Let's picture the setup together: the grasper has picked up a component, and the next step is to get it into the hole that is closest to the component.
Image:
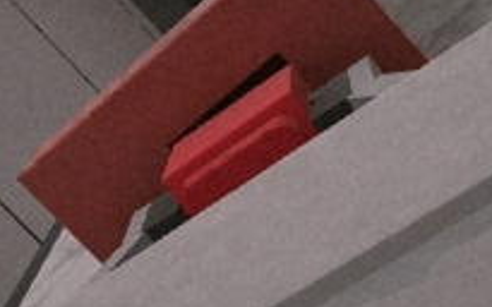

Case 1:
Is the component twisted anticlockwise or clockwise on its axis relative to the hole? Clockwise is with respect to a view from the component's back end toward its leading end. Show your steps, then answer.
Across its leading end, its midline runs from x=217, y=199 to x=335, y=120
Matched to the hole, that would run from x=221, y=204 to x=331, y=116
So it's rolled about 5° clockwise
Answer: clockwise
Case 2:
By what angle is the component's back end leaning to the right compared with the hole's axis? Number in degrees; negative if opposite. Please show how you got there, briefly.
Leading end at x=275, y=161
10 mm back along its center line: x=274, y=180
If it were straight, that would be at x=275, y=179
The difference has a component of 0.7 px to the left
At about 4.91 px/mm, that's 0.7 / 4.91 = 0.1 mm
Its back end leans asin(0.1 / 10) = 1° that way, so its leading end points to the right
Answer: -1
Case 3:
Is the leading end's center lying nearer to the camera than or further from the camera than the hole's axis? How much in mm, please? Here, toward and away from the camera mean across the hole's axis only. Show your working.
Leading end at x=275, y=161, hole at x=271, y=153
Gap along the axis ≈ 0.7 mm
Pushed straight in, it lands at x=275, y=159
Its miss has a component of 6.7 px further from the camera
Scale that way ≈ 4.3 px/mm
Offset = 6.7 / 4.3 = 1.6 mm
Answer: further, 1.6 mm
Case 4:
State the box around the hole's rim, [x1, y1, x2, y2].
[166, 51, 378, 248]
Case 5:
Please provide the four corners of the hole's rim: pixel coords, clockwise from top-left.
x=166, y=145, x=277, y=51, x=378, y=160, x=265, y=248
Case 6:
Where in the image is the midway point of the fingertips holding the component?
x=271, y=160
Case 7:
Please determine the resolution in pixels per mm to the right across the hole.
4.6
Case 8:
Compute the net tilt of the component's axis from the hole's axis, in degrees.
1°
